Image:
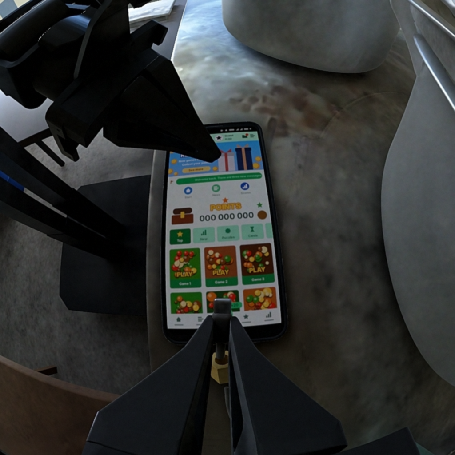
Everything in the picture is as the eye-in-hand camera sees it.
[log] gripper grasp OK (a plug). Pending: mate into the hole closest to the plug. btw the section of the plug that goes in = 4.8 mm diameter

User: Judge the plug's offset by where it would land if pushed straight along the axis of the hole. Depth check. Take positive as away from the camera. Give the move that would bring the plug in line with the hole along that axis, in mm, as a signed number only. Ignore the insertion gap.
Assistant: +2.7
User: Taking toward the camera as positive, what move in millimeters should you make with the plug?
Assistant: -2.7 mm
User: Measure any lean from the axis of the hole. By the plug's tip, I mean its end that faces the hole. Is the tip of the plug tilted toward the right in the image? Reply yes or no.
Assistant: no
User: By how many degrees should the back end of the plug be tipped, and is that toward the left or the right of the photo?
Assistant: 7.0°, toward the left.
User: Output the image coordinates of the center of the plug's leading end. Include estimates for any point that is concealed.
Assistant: (220, 356)
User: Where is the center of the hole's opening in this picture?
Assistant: (222, 359)
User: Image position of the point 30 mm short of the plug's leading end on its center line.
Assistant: (222, 311)
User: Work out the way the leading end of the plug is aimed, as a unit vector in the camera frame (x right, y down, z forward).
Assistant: [-0.05, 0.97, 0.24]
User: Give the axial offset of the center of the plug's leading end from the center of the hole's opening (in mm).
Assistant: 5.8 mm
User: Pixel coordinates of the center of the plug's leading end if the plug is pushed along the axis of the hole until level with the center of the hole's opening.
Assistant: (221, 363)
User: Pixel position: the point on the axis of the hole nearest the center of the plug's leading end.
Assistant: (221, 352)
